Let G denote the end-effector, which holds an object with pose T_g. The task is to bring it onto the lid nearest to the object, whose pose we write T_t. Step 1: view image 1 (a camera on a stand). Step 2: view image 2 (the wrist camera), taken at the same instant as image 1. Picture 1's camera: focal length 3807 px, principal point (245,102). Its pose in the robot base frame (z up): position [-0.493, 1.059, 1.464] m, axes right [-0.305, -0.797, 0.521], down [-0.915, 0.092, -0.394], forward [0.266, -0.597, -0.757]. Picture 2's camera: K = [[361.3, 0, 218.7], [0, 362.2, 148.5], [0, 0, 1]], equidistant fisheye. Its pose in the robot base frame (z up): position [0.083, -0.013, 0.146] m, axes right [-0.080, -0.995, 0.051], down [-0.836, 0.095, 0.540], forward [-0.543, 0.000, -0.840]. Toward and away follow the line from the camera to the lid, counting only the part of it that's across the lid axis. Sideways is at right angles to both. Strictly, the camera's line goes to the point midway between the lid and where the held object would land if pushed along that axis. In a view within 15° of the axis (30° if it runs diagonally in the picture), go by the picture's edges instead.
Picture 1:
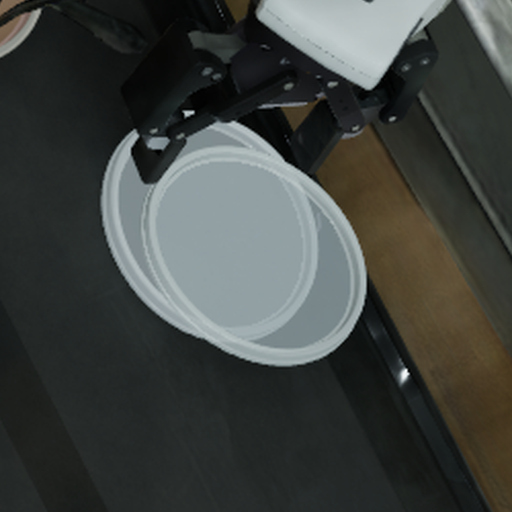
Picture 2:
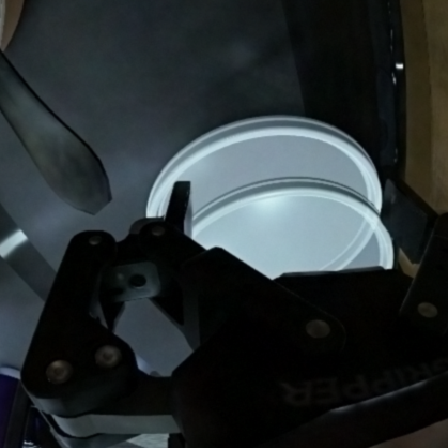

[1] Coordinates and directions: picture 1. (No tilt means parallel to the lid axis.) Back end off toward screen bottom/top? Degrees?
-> Toward screen top, 9°
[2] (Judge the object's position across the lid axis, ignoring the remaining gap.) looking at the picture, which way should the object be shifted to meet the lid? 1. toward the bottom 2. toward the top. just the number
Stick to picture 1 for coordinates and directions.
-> 2
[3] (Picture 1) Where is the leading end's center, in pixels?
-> (251,257)
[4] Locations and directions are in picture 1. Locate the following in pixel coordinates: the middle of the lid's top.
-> (216,221)
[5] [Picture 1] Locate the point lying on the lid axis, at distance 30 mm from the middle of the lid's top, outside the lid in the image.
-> (248,198)
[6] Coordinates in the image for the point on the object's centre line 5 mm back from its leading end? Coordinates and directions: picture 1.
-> (256,251)
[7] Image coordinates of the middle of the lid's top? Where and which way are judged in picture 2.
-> (269,233)
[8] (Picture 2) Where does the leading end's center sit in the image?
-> (281,279)
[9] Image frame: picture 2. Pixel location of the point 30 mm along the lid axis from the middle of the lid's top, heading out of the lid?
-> (279,282)
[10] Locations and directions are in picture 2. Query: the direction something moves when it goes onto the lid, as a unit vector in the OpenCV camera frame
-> [-0.05, -0.54, 0.84]
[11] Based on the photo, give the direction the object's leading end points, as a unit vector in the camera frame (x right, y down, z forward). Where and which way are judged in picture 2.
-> [-0.02, -0.40, 0.92]
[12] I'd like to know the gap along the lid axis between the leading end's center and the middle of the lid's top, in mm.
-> 11 mm
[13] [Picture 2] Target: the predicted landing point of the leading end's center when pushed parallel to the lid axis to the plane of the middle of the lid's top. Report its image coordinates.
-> (277,262)
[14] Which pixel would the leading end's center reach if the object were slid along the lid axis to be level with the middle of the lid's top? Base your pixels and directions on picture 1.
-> (239,265)
